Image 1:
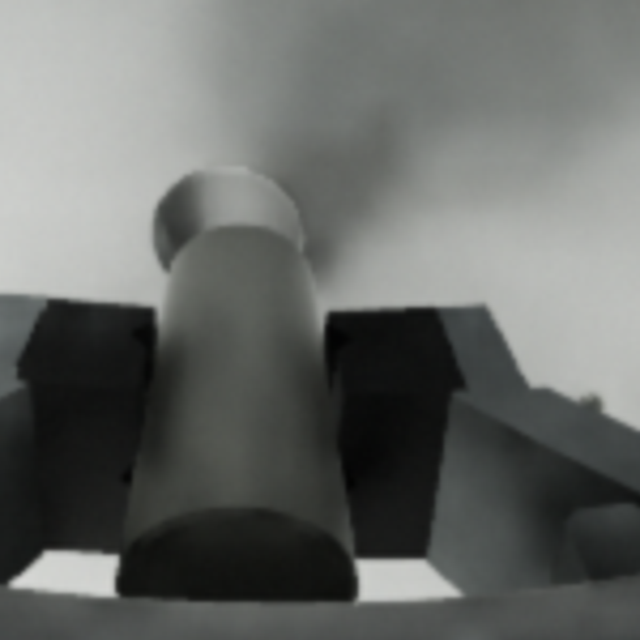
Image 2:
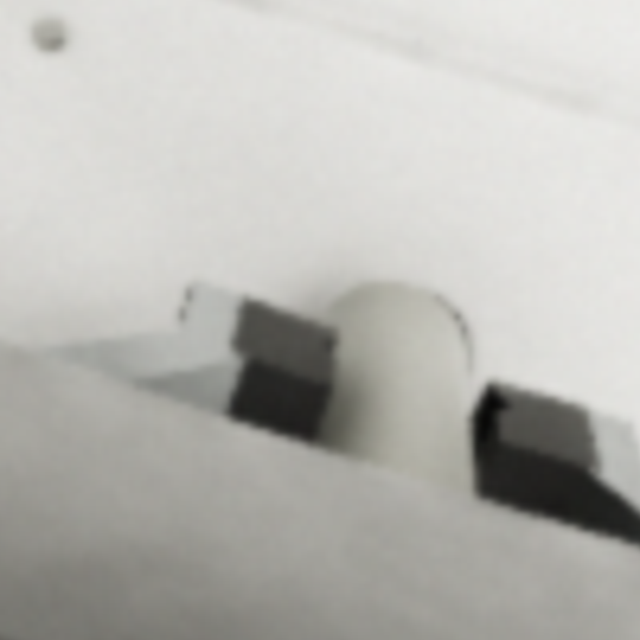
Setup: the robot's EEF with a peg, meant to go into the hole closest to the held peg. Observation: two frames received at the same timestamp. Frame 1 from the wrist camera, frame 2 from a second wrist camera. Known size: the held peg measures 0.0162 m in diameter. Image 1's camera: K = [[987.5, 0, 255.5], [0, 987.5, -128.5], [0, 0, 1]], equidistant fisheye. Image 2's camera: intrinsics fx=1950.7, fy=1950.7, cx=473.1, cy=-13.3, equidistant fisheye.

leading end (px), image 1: (240, 288)
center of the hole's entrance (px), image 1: (227, 237)
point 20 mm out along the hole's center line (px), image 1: (207, 311)
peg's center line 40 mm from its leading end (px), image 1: (237, 518)
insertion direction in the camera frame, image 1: [0.07, -0.01, 1.00]
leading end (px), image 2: (387, 350)
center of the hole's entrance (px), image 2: (392, 356)
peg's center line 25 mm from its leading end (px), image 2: (384, 453)
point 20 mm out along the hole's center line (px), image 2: (402, 444)
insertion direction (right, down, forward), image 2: [-0.09, -0.26, 0.96]
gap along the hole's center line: 0.7 cm
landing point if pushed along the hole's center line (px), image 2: (384, 324)
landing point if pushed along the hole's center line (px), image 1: (245, 265)
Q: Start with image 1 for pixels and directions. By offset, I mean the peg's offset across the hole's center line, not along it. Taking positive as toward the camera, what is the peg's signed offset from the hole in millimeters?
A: -3 mm
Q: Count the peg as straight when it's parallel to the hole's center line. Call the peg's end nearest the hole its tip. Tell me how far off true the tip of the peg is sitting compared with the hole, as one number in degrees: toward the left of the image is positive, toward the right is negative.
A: 5°
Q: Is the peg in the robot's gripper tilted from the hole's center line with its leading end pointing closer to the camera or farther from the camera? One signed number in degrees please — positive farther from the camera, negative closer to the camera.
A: -1
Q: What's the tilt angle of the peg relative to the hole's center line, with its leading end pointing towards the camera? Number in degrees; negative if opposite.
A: 1
